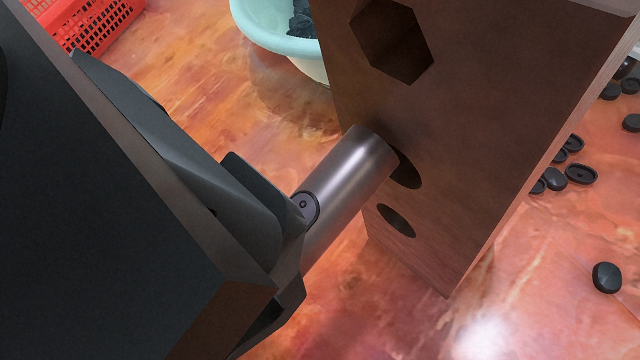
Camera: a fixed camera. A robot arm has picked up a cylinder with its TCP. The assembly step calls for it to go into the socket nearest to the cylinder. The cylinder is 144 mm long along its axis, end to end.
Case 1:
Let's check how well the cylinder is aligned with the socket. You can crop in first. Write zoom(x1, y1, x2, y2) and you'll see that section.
zoom(240, 30, 480, 270)
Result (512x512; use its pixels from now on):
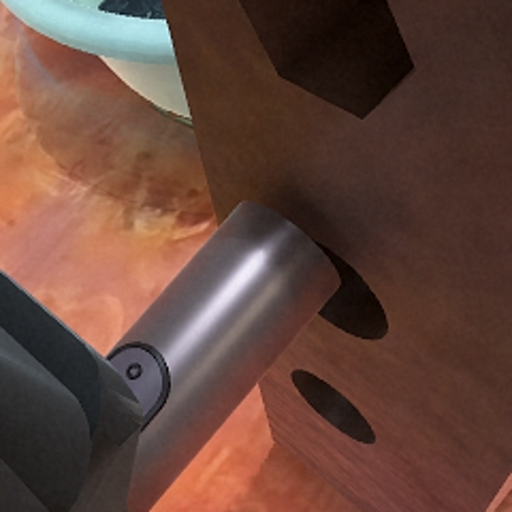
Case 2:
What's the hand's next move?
Tilt the cylinder's tail end 3 deg left and 6 deg closer to the camera, pivoting on its leading end. Move the cylinder 0.010 m right and 0.012 m farther from the camera. Then slide it straight in.
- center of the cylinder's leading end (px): [288, 246]
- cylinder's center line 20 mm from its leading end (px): [214, 332]
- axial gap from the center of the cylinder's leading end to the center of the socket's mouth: 0.004 m
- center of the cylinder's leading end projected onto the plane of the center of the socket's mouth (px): [303, 230]
